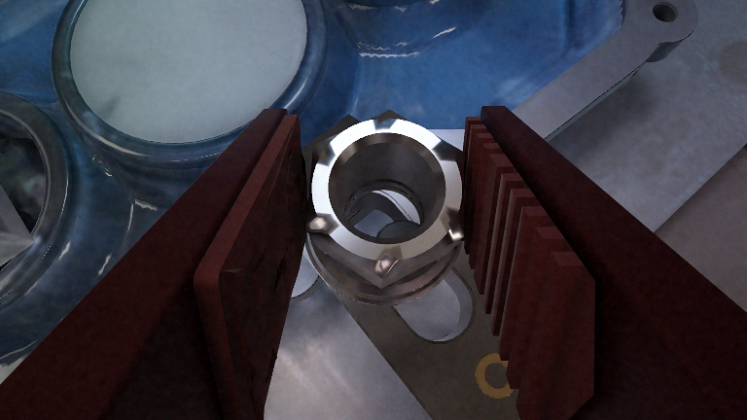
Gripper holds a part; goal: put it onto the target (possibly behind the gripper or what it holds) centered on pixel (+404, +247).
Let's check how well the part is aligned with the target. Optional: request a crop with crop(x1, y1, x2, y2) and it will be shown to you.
crop(250, 110, 520, 380)
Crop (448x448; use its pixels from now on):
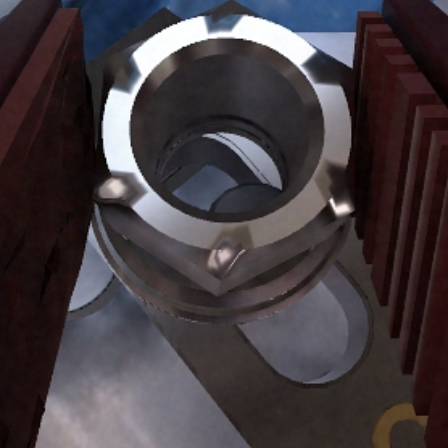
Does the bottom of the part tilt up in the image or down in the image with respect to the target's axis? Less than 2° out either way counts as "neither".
neither
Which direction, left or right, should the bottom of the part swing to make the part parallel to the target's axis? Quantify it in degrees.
1° right
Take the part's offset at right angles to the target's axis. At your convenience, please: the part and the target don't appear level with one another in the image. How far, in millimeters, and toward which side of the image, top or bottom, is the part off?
Toward the top, 2.1 mm
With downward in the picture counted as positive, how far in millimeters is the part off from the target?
-2.1 mm
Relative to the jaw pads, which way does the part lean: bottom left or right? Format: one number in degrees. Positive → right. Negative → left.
0
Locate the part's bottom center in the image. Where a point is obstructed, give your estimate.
(220, 191)
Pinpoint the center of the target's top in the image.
(256, 228)
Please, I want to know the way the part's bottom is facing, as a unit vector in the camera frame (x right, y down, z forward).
[0.00, 0.27, 0.96]
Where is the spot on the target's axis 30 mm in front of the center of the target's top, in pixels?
(273, 168)
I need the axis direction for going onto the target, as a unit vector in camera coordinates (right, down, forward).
[0.01, 0.28, 0.96]
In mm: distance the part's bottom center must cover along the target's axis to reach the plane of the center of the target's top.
Can't tell exactly from nearly end-on: about 10 to 21 mm. A side view would settle it.
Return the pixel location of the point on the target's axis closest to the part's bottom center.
(262, 208)
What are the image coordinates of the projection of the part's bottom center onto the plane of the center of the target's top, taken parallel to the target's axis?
(219, 213)
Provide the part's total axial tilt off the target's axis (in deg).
1
